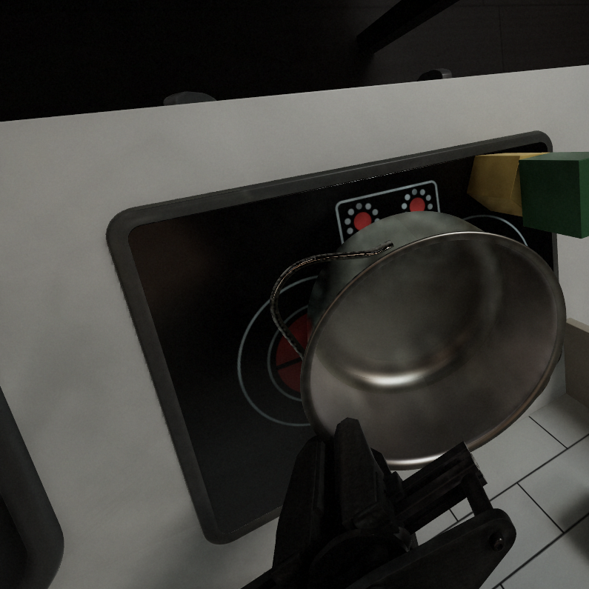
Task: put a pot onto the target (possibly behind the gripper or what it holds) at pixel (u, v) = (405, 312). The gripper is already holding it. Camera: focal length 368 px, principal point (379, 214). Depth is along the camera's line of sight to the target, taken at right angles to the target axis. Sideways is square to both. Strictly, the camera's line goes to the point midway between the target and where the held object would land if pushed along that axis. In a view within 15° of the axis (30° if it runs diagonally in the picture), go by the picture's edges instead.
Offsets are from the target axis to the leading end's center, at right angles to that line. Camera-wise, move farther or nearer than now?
Farther
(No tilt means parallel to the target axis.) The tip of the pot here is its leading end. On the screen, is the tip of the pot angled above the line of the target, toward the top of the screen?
Yes
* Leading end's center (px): (405, 298)
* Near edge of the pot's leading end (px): (342, 251)
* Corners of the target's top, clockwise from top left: (122, 228), (547, 140), (558, 358), (220, 538)
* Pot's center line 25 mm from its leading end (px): (421, 325)
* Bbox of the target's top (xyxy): [122, 140, 558, 538]
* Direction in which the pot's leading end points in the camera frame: [-0.26, -0.32, 0.91]
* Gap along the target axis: 23.1 mm
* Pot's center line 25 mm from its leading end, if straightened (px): (430, 316)
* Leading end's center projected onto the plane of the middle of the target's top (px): (386, 285)
